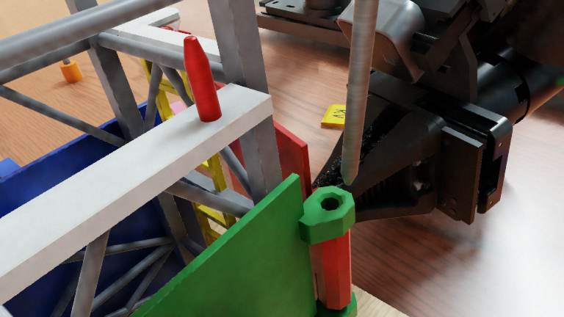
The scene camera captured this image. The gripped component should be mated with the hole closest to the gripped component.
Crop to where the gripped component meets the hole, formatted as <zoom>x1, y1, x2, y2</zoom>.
<zoom>290, 110, 410, 230</zoom>
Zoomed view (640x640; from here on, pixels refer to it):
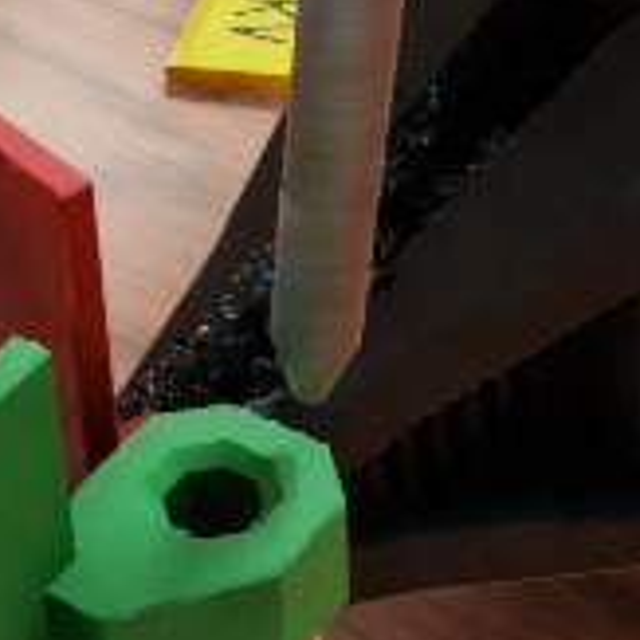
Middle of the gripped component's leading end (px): (308, 393)
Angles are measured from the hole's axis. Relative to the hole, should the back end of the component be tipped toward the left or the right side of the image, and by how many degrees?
Toward the left side, 5 degrees
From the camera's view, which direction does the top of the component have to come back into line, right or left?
Left
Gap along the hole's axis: 4 mm
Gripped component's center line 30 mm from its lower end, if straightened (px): (296, 13)
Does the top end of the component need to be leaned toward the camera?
No
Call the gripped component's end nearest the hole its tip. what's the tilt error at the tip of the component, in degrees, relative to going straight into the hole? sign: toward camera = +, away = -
-6°
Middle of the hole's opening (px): (212, 489)
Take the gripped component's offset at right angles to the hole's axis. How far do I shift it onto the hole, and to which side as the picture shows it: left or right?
7 mm to the left
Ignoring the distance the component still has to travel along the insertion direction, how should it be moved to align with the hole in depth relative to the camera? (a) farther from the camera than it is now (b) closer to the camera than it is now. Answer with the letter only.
b
